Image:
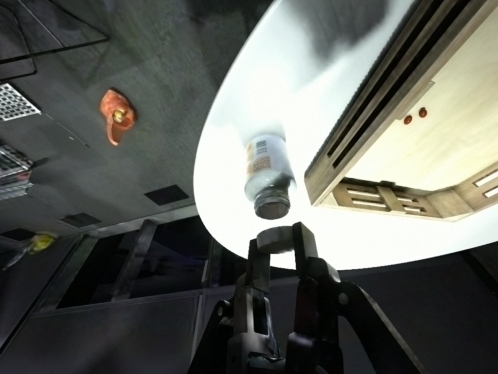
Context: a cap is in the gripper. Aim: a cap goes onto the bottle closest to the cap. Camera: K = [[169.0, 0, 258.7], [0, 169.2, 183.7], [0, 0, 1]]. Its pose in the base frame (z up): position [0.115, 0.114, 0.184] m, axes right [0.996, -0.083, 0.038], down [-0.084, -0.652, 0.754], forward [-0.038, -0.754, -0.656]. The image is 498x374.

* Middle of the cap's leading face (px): (280, 234)
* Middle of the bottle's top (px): (272, 211)
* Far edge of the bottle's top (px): (273, 220)
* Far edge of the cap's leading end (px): (280, 241)
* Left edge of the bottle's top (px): (255, 213)
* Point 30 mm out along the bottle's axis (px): (276, 242)
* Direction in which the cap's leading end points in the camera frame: [-0.09, -0.81, 0.57]
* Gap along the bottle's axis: 0.027 m
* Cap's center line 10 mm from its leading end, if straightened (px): (281, 246)
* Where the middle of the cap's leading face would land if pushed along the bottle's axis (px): (276, 207)
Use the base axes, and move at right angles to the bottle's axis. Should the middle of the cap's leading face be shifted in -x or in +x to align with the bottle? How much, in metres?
0.004 m -x
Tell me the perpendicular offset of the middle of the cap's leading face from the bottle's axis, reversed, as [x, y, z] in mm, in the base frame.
[-4.0, -6.9, 0.0]
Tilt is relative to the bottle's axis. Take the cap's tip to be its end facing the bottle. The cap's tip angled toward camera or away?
toward
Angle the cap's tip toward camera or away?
away
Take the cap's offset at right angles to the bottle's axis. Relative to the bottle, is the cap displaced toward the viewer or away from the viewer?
Toward the viewer
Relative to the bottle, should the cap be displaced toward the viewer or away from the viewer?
Away from the viewer
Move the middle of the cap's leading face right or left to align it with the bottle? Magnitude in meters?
0.004 m left
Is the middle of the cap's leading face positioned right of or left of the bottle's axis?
Right
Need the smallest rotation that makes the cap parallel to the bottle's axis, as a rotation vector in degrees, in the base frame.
[-6, -2, 0]
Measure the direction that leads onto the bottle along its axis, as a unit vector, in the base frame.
[0.00, 0.00, -1.00]
